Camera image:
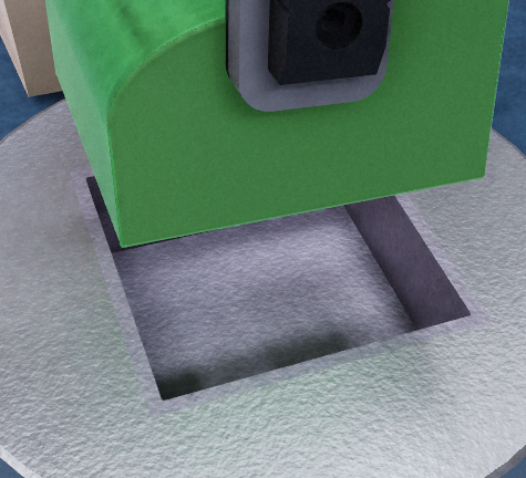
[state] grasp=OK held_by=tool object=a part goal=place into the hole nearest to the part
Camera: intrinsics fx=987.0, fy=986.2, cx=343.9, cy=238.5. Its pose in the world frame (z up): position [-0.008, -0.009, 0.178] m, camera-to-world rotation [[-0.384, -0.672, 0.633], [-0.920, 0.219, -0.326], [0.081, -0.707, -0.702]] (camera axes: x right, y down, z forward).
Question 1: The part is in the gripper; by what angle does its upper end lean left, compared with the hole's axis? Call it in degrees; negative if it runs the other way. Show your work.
Lower end at (255, 122)
10 mm back along its center line: (254, 73)
If it were straight, that would be at (256, 78)
The difference has a component of 2.0 px left
At about 5.63 px/mm, that's 2.0 / 5.63 = 0.4 mm
Its upper end leans asin(0.4 / 10) = 2° that way, so its lower end points right
=> 2

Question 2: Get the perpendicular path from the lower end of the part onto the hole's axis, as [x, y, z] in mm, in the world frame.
[1.3, -4.3, 0.0]

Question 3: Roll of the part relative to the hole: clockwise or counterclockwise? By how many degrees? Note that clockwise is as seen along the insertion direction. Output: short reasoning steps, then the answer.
Across its lower end, its midline runs from (84, 150) to (408, 98)
Matched to the hole, that would run from (84, 151) to (406, 97)
So it's rolled about 1° clockwise
=> clockwise, 1°

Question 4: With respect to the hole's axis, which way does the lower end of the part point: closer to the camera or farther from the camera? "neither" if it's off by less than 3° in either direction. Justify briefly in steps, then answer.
If it were straight, the part would be seen about 52° from end-on
It's seen about 61° from end-on
Its upper end leans 61 - 52 = 9° farther from the camera, so its lower end points closer to the camera
=> closer

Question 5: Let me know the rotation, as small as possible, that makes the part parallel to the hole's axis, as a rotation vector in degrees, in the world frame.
[-1, -10, 0]

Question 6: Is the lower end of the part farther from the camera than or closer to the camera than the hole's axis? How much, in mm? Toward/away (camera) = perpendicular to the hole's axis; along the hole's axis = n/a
closer, 2.7 mm

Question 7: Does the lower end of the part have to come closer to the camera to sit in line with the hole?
no

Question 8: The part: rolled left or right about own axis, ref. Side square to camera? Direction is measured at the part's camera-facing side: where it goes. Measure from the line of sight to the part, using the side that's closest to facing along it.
right

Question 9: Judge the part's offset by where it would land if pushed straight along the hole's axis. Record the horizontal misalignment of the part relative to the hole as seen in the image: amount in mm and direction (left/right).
3.5 mm left

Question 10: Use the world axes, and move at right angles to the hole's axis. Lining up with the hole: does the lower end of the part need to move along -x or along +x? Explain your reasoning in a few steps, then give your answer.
Move right ≈ 3.5 mm, along [-0.35, -0.94, 0.00]
Move farther from the camera ≈ 2.7 mm, along [0.94, -0.35, 0.00]
x: 3.5 × -0.35 + 2.7 × 0.94 = 1.3 mm
=> +x

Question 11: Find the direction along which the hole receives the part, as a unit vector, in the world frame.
[0.00, 0.00, -1.00]
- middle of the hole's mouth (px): (269, 243)
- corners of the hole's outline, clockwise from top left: (85, 177), (349, 125), (472, 315), (162, 401)
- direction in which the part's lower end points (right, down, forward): [-0.04, 0.81, 0.58]
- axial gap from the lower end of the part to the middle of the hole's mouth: 34.2 mm
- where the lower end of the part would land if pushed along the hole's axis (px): (252, 251)
